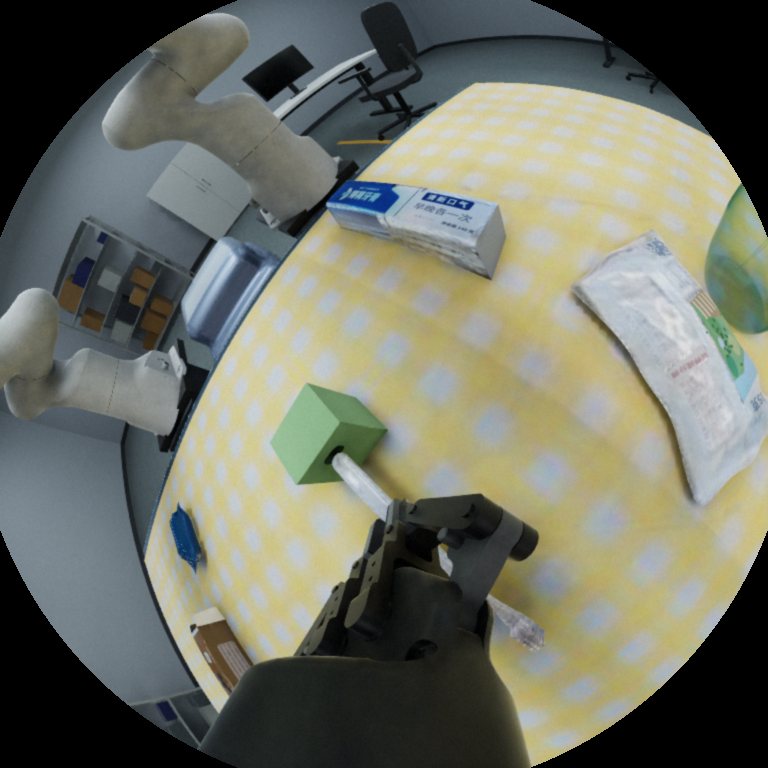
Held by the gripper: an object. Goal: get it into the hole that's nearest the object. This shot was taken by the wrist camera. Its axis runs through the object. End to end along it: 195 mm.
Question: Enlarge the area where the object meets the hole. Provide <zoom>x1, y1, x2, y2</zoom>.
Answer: <zoom>280, 430, 380, 530</zoom>
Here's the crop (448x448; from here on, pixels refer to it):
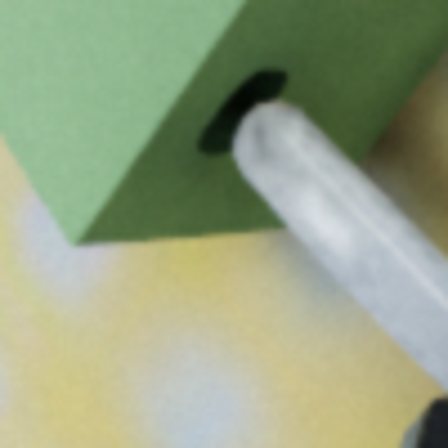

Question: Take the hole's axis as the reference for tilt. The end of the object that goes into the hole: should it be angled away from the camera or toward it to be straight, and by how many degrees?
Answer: Away from the camera, 3°

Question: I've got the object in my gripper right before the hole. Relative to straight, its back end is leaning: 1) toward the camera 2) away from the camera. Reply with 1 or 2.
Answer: 2

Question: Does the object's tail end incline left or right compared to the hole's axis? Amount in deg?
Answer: right, 2°

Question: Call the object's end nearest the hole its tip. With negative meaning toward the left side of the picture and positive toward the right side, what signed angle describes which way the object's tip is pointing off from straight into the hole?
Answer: -2°

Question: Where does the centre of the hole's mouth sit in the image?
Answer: (242, 113)

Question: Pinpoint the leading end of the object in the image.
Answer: (248, 115)

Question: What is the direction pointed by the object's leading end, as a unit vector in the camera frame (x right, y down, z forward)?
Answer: [-0.67, -0.57, 0.47]

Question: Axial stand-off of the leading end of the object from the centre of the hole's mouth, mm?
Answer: 1.0 mm

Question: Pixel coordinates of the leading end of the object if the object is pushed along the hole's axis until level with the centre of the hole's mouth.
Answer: (245, 111)
